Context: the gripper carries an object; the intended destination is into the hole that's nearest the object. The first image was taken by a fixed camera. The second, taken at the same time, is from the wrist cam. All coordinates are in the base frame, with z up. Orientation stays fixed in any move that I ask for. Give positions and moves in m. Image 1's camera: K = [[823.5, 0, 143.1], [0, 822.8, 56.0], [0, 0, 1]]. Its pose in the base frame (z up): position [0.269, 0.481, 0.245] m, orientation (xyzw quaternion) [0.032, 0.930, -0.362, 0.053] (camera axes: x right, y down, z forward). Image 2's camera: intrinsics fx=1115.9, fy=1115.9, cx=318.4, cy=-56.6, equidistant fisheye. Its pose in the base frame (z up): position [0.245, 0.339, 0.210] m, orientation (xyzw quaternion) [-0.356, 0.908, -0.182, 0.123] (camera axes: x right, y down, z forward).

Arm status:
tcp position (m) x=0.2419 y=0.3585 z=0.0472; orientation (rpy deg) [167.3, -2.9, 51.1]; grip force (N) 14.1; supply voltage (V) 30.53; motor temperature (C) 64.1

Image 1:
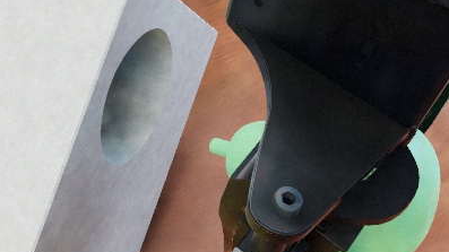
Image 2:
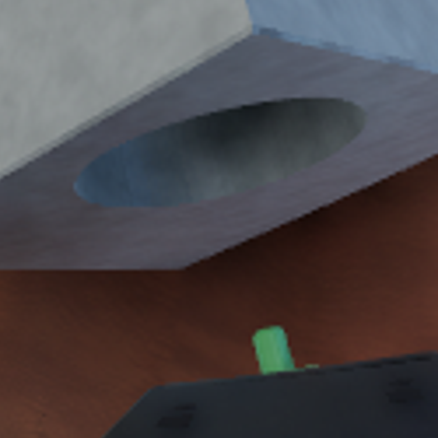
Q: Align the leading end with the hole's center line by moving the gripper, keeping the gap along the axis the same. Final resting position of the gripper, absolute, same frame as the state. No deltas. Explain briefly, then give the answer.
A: Now at x=0.2419 y=0.3585 z=0.0472
Move by x=-0.0006 y=-0.0010 z=0.0086
x: 0.2419 - 0.0006 = 0.2413
y: 0.3585 - 0.0010 = 0.3575
z: 0.0472 + 0.0086 = 0.0558
So: x=0.2413 y=0.3575 z=0.0558
